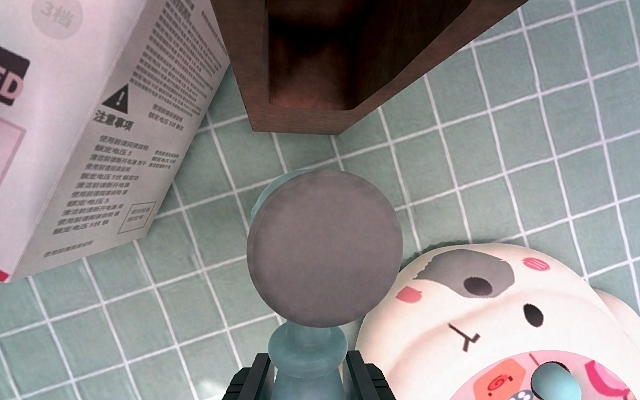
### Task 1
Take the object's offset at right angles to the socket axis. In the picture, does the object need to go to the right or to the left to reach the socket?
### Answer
It needs to go to the right.
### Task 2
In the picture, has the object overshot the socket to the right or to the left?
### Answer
It has overshot to the left.
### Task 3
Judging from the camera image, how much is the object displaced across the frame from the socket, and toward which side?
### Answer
7.4 mm toward the left
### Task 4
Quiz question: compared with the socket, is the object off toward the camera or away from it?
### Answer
Away from it
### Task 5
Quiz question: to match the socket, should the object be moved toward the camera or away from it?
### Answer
Toward it
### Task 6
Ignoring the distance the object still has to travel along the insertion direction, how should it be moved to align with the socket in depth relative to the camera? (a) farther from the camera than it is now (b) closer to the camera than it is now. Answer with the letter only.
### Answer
b
